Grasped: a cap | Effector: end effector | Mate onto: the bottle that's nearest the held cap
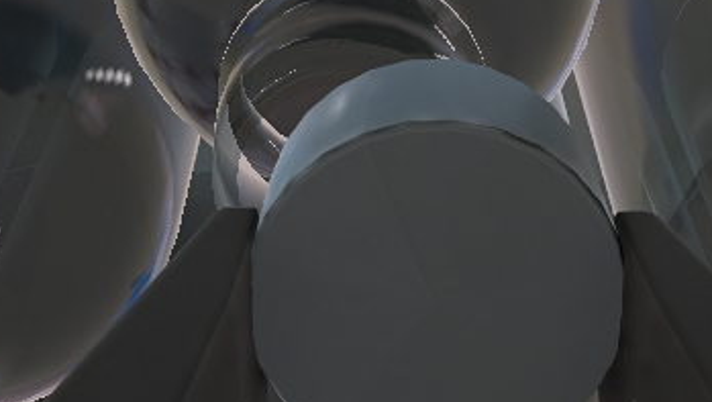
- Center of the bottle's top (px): (351, 186)
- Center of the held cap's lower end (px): (432, 221)
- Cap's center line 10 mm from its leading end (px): (434, 269)
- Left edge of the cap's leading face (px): (266, 223)
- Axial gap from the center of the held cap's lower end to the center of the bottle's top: 6.0 mm
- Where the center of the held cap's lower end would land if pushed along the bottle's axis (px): (429, 184)
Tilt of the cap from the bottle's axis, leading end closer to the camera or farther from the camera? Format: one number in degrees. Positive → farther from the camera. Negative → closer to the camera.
11
